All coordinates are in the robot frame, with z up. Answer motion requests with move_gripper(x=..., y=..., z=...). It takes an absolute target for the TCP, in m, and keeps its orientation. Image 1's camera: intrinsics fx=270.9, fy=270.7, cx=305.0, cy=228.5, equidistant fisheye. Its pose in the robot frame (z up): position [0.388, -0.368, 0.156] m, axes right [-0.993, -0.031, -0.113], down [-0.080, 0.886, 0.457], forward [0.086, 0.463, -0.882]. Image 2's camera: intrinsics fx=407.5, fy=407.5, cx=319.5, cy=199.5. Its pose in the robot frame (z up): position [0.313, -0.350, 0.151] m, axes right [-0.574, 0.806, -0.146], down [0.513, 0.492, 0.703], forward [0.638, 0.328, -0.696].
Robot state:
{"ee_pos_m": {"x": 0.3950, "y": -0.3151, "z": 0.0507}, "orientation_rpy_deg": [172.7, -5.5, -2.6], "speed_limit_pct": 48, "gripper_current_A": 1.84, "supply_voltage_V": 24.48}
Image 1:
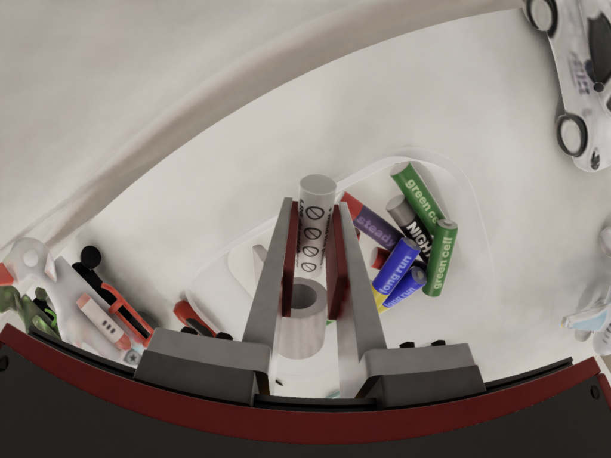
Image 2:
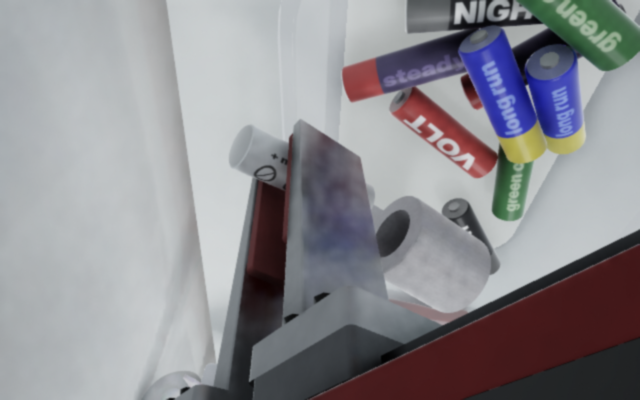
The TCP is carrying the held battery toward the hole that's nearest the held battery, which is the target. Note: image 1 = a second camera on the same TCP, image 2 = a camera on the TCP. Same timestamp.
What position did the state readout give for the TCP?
{"x": 0.3950, "y": -0.3151, "z": 0.0507}
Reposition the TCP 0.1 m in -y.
move_gripper(x=0.3950, y=-0.4151, z=0.0507)
